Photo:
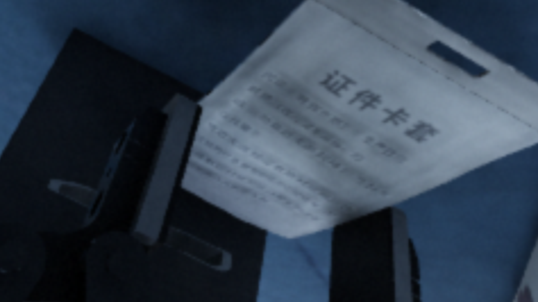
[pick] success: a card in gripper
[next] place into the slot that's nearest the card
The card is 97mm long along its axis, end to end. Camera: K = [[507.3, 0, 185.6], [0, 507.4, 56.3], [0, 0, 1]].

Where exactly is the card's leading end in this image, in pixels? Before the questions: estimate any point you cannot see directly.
[216, 203]

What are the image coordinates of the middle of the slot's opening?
[143, 224]

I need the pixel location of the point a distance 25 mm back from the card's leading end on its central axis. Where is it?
[258, 178]

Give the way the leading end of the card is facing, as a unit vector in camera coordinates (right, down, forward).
[-0.42, 0.51, 0.76]

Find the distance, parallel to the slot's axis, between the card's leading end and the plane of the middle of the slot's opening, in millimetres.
18 mm

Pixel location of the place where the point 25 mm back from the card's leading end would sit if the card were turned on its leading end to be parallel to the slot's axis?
[258, 176]

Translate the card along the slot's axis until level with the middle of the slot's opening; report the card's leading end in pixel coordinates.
[192, 219]

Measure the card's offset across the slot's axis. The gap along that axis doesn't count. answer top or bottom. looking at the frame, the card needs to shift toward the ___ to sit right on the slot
bottom

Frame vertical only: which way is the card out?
Toward the top

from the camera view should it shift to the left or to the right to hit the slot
to the left

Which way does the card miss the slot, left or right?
right
